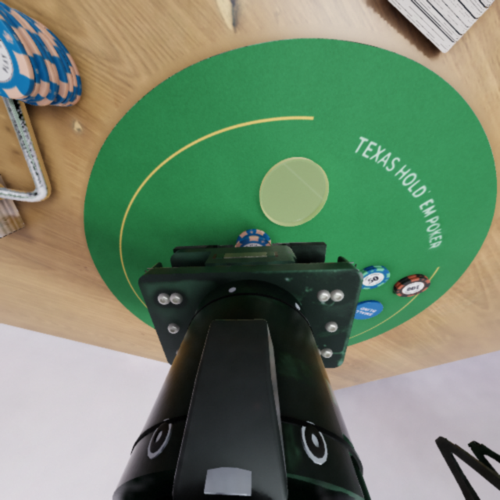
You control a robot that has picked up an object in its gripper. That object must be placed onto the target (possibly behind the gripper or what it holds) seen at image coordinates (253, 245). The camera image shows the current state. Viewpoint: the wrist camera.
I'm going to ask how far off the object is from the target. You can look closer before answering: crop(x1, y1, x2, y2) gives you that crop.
crop(220, 200, 320, 300)
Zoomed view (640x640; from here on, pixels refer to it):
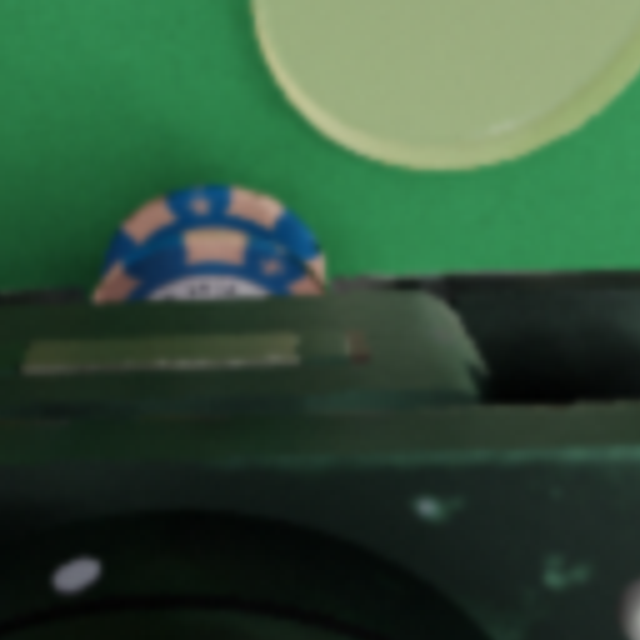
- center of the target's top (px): [213, 290]
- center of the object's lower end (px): [211, 321]
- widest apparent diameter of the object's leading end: 241 px
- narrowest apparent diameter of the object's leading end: 173 px
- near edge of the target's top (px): [212, 192]
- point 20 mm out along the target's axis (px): [213, 363]
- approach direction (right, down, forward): [0.01, -0.61, 0.79]
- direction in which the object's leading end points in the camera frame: [0.01, -0.70, 0.72]
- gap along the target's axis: 13.2 mm
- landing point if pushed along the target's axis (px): [211, 275]

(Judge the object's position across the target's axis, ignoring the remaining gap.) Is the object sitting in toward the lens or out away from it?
in

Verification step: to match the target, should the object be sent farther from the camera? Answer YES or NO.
YES

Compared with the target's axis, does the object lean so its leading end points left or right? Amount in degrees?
0.1° right
